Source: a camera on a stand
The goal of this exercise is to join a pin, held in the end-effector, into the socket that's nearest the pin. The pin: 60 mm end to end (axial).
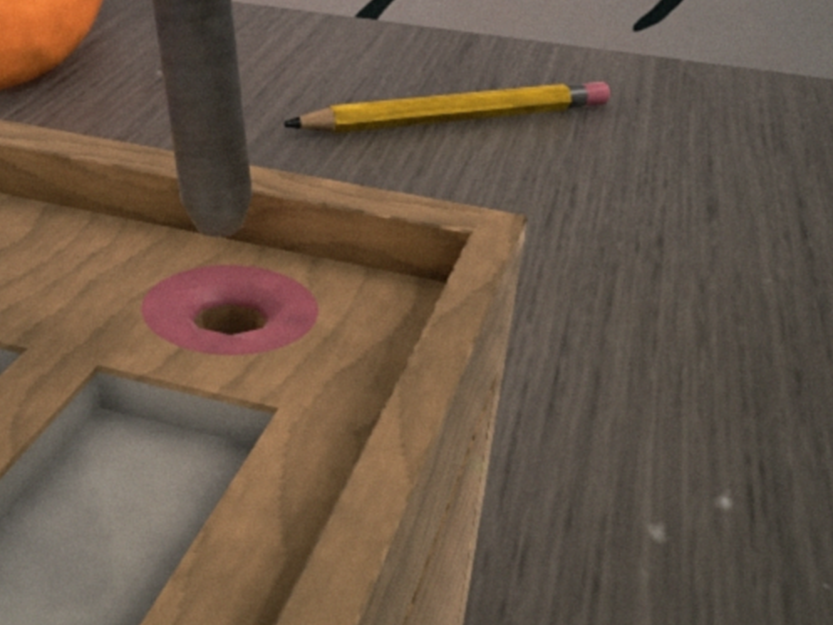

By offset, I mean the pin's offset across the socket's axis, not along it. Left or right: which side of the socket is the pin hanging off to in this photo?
left
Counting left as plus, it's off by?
1 mm
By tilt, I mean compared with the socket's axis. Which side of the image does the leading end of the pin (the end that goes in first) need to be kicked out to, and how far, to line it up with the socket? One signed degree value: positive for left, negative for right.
7°
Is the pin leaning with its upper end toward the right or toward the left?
Its upper end is leaning toward the left.
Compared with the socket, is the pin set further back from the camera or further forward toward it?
Further forward
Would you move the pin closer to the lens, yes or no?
No
